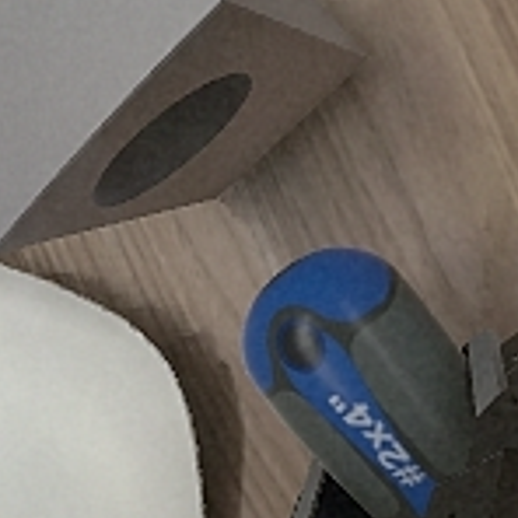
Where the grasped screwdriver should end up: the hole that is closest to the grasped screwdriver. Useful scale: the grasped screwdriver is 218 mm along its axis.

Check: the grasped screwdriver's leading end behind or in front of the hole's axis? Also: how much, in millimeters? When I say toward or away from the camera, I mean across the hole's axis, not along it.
Can't tell exactly from this view: somewhere between 6.0 mm in front and 5.0 mm behind. A closer look or another angle would help.
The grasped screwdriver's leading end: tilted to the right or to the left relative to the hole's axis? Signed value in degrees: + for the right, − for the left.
1.4
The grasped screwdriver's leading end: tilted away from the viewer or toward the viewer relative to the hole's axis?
Away
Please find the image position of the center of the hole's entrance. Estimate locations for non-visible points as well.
[173, 142]
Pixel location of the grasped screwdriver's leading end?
[281, 271]
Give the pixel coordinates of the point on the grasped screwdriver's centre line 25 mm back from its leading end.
[357, 366]
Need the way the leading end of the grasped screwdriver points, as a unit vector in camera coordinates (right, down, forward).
[-0.62, -0.77, 0.11]
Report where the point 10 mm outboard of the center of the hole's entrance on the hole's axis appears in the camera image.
[201, 177]
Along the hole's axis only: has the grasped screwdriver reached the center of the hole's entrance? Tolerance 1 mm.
No
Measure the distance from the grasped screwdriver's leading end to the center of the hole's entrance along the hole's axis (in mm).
36.2 mm
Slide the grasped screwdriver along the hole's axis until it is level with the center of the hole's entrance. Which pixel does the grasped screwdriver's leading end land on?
[173, 138]
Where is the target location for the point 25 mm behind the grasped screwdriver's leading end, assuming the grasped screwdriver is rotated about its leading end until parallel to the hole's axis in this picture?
[359, 364]
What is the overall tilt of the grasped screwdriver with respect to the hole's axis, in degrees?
2.3°
